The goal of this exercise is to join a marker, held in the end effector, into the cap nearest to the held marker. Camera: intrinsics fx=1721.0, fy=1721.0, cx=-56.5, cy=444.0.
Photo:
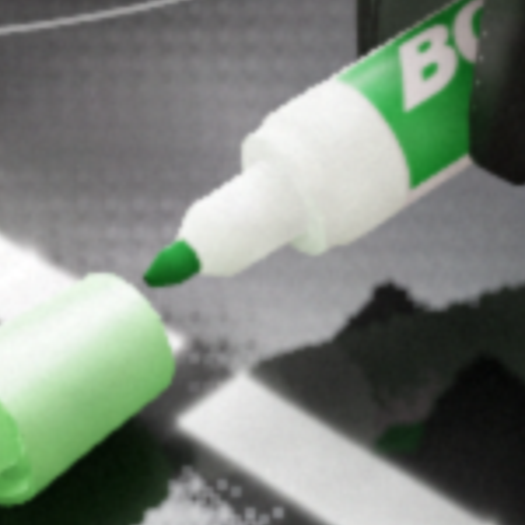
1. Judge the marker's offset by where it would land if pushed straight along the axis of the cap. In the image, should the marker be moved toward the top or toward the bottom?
Bottom
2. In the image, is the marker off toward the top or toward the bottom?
Top
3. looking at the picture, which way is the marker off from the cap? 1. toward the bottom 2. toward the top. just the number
2
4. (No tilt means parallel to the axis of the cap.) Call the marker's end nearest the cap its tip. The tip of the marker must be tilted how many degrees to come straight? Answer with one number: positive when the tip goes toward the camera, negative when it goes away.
+16°
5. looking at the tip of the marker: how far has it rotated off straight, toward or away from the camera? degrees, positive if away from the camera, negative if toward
+16°
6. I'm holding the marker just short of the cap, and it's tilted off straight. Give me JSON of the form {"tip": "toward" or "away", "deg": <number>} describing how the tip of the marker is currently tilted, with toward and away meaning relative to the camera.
{"tip": "away", "deg": 16}
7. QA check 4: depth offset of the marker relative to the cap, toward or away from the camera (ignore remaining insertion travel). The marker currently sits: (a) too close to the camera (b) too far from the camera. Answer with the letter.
a
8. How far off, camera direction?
4 mm too close to the camera.
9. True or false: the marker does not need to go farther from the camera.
False
